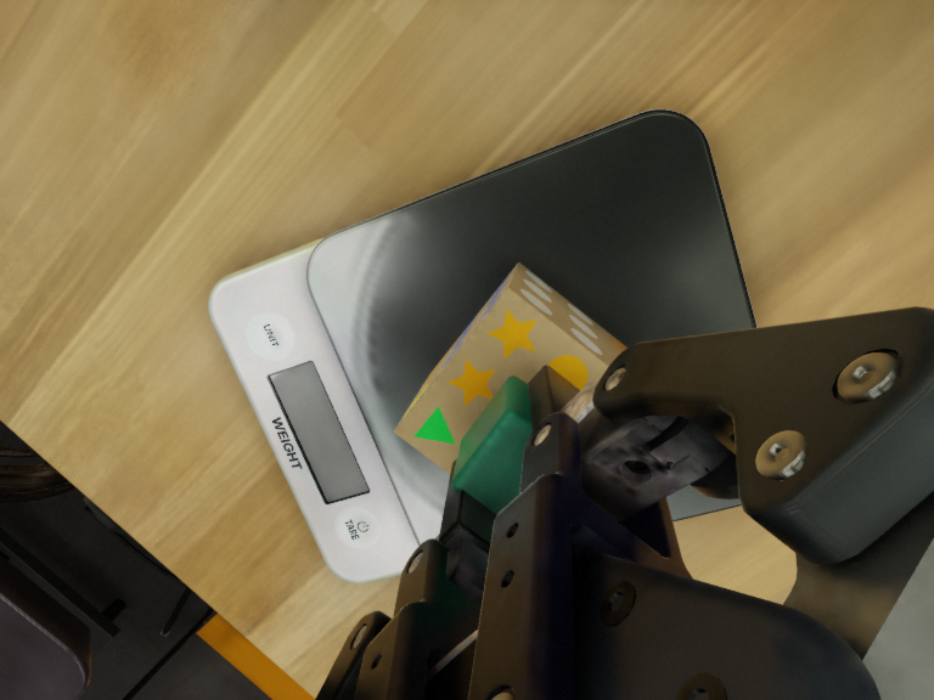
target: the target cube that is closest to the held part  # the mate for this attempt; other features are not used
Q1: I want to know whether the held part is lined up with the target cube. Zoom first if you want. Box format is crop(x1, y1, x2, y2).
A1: crop(260, 160, 800, 700)
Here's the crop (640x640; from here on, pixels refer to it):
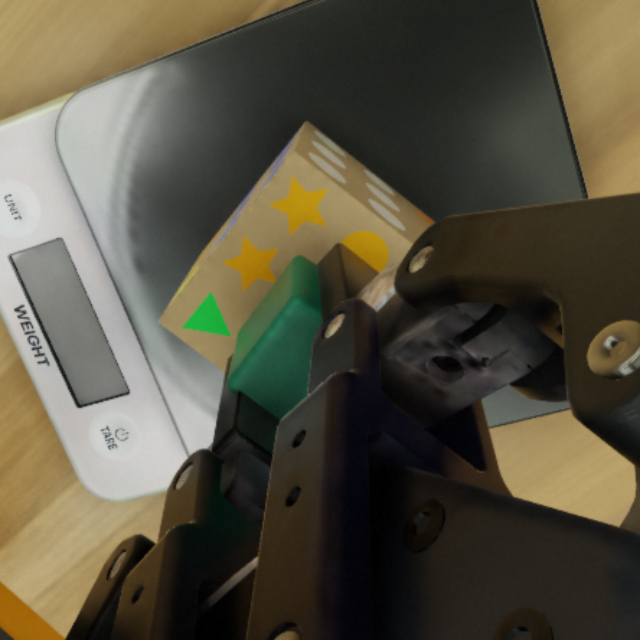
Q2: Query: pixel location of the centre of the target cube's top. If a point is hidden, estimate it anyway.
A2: (313, 310)
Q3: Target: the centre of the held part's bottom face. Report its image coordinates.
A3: (311, 322)
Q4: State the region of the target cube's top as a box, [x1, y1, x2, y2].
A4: [156, 149, 482, 453]
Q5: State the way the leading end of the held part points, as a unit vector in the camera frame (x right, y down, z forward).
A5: [0.09, -0.31, 0.95]
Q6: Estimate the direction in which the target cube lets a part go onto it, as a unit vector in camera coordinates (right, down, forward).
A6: [0.13, -0.27, 0.95]
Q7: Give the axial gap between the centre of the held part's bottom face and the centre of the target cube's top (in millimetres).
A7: 7
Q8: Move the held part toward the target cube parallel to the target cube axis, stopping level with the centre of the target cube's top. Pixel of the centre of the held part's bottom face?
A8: (312, 310)
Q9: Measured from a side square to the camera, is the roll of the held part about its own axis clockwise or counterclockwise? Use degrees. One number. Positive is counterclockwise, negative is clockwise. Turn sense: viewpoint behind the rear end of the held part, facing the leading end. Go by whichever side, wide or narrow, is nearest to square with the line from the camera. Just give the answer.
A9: -35
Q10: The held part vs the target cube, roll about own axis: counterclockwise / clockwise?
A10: counterclockwise
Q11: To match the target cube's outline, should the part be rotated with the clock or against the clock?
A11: with
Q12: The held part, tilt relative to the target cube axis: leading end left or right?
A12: left
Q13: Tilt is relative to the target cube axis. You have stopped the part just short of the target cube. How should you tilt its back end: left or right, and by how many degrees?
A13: Left, 3°
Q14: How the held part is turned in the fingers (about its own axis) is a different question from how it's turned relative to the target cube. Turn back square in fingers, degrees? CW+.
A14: +6°
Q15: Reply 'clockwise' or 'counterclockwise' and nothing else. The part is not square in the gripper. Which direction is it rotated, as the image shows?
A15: counterclockwise
